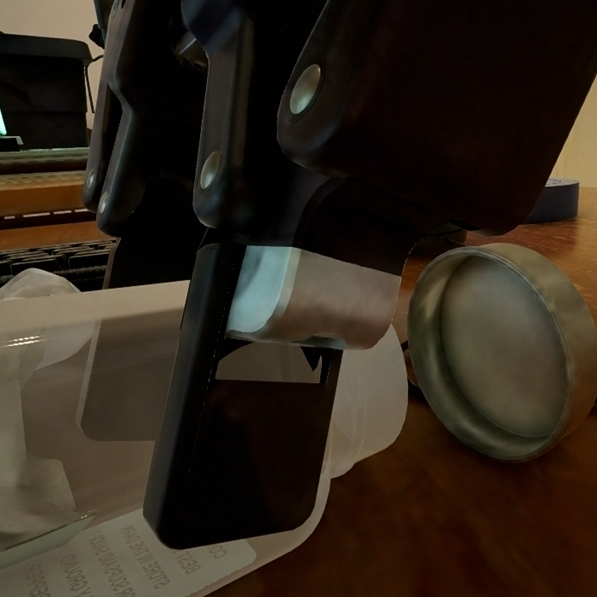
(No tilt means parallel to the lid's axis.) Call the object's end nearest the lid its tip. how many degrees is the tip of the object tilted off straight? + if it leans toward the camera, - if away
-2°

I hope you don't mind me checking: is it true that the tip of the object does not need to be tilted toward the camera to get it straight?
No

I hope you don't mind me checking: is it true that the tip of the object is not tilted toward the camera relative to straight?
Yes

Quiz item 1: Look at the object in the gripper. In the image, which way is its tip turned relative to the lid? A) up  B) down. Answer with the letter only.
B

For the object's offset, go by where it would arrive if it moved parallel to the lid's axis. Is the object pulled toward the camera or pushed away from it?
pushed

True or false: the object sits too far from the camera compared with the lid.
True

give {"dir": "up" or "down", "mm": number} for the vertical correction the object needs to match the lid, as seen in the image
{"dir": "down", "mm": 7.1}

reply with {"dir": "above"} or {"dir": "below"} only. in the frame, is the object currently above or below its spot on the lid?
{"dir": "above"}
